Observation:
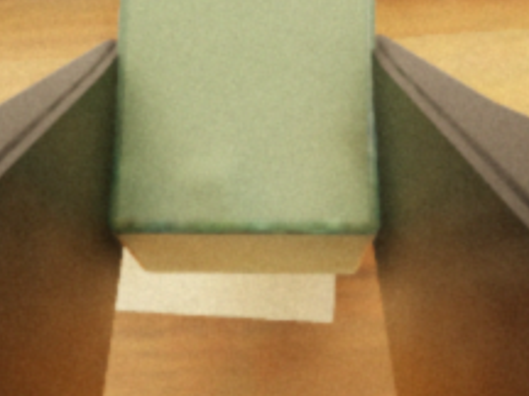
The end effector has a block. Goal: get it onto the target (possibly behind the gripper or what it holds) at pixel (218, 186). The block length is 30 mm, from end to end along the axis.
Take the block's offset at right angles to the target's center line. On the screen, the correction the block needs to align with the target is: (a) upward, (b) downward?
(a) upward

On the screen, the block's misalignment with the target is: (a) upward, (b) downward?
(b) downward

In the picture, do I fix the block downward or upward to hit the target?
Fix it upward in the picture.

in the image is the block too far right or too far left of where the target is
too far right

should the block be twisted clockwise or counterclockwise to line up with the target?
clockwise

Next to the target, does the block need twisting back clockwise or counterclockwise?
clockwise

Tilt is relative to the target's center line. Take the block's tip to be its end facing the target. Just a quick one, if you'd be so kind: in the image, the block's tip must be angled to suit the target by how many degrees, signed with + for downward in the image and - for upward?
-7.0°

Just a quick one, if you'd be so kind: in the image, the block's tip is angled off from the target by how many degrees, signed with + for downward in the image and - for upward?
+7.0°
